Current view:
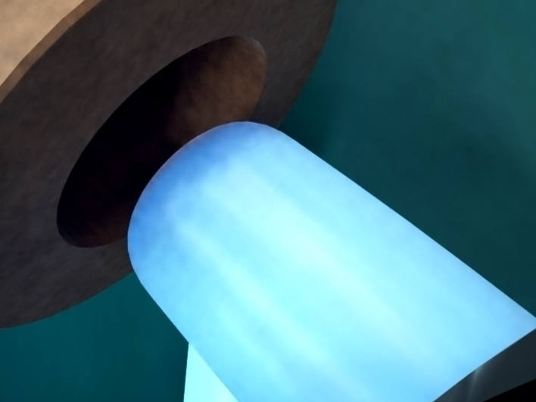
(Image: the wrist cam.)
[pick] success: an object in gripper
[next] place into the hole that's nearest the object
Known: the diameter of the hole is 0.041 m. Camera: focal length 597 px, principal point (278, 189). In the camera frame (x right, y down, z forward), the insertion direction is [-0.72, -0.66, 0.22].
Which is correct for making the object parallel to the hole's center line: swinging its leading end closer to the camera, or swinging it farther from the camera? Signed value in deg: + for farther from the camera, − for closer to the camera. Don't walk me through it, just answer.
1

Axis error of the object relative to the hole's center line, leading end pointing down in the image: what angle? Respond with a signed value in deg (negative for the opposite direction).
1

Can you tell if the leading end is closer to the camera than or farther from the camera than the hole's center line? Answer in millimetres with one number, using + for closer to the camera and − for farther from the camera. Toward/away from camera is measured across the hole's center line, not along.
-2.8

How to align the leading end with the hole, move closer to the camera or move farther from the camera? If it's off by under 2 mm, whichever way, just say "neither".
Closer

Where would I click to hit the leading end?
(175, 171)

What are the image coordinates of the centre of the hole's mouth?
(172, 148)

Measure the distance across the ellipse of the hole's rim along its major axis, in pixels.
276 px

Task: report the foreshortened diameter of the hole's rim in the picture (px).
110 px

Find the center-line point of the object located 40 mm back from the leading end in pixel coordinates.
(371, 353)

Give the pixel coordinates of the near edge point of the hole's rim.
(124, 100)

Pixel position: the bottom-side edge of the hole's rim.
(74, 246)

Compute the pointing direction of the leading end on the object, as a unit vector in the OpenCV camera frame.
[-0.73, -0.65, 0.19]

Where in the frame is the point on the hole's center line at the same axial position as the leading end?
(180, 156)

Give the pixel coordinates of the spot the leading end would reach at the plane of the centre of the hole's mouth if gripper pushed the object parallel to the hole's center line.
(167, 163)
